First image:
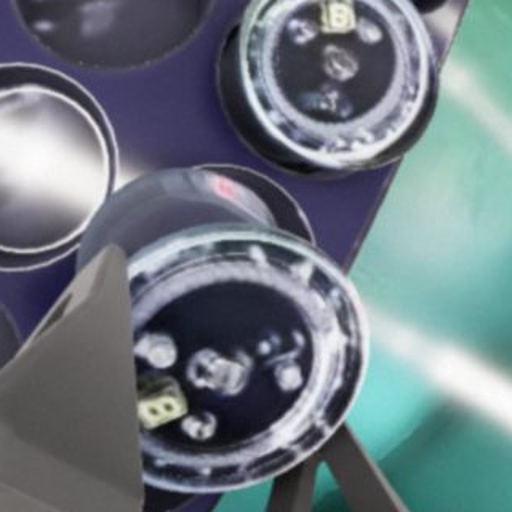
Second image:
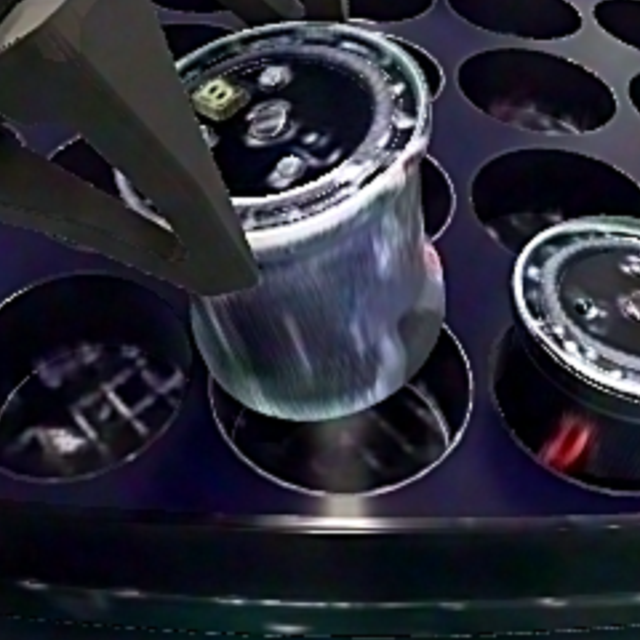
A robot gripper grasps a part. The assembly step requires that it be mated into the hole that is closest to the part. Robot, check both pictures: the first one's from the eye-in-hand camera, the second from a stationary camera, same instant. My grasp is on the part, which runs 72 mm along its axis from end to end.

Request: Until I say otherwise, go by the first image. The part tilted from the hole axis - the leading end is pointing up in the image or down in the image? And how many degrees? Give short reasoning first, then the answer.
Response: Leading end at (179, 267)
50 mm back along its center line: (208, 335)
If it were straight, that would be at (205, 296)
The difference has a component of 40.0 px down in the image
At about 3.74 px/mm, that's 40.0 / 3.74 = 10.7 mm
Its back end leans asin(10.7 / 50) = 12° that way, so its leading end points up in the image
So: Up, 12°

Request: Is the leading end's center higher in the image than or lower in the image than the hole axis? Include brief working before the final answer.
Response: Leading end at (179, 267), hole at (220, 267)
Gap along the axis ≈ 10.2 mm
Pushed straight in, it lands at (175, 263)
Its miss has a component of 4.4 px up in the image
Scale that way ≈ 2.71 px/mm
Offset = 4.4 / 2.71 = 1.6 mm
So: Higher

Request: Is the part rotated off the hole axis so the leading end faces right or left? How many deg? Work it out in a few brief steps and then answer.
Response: Leading end at (179, 267)
50 mm back along its center line: (208, 335)
If it were straight, that would be at (205, 296)
The difference has a component of 4.7 px right
At about 3.79 px/mm, that's 4.7 / 3.79 = 1.2 mm
Its back end leans asin(1.2 / 50) = 1° that way, so its leading end points left
So: Left, 1°

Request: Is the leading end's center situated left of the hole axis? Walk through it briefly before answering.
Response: Leading end at (179, 267), hole at (220, 267)
Gap along the axis ≈ 10.2 mm
Pushed straight in, it lands at (175, 263)
Its miss has a component of 44.6 px left
Scale that way ≈ 2.7 px/mm
Offset = 44.6 / 2.7 = 16.5 mm
So: Yes

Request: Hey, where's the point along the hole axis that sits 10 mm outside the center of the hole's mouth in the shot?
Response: (225, 271)

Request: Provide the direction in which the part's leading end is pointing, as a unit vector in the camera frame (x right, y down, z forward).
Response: [-0.16, -0.44, 0.89]

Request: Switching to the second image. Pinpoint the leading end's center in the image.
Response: (320, 312)

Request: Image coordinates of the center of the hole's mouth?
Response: (340, 378)

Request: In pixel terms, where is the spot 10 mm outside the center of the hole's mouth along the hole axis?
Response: (340, 355)

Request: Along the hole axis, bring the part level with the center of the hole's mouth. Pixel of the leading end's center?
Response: (320, 336)

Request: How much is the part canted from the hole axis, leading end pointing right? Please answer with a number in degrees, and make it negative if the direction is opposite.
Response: 11

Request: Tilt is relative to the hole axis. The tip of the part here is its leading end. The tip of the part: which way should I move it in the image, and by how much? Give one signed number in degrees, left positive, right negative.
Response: 11°

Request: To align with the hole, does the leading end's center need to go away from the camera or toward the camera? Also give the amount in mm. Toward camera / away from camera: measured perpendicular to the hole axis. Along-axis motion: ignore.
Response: Toward, 15.6 mm

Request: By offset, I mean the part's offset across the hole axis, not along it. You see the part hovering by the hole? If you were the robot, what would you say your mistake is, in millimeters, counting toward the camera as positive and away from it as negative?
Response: -15.6 mm
